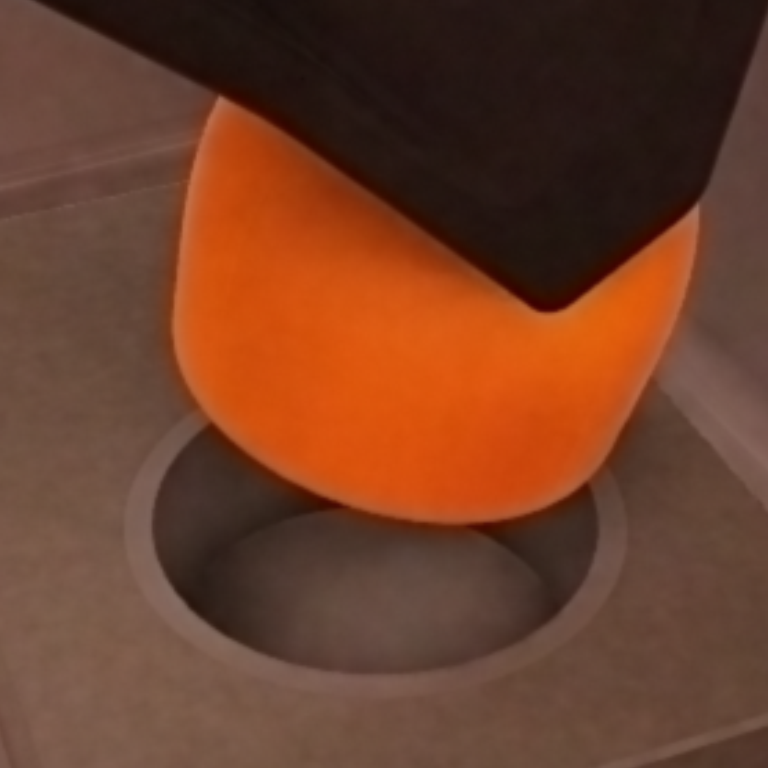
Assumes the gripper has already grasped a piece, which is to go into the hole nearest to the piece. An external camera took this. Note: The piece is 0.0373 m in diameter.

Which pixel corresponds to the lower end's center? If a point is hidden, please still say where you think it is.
(400, 357)

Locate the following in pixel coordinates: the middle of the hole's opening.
(373, 510)

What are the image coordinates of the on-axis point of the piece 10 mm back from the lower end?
(431, 253)

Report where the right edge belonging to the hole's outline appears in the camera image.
(598, 518)

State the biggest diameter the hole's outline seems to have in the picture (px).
447

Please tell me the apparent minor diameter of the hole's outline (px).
299

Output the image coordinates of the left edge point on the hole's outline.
(151, 502)

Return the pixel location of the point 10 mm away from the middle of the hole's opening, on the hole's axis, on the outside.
(377, 415)

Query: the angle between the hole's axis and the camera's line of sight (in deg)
49

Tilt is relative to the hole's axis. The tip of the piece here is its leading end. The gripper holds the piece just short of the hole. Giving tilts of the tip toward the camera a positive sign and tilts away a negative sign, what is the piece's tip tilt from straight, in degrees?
-4°

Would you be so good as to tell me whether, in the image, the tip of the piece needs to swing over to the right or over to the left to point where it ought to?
It needs to swing 11° over to the right.

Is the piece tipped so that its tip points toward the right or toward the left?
Its tip points toward the left.

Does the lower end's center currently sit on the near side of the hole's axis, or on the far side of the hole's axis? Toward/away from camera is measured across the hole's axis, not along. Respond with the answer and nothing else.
Far side

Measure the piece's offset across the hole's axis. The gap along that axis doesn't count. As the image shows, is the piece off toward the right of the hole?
Yes

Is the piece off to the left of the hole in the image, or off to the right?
It's off to the right.
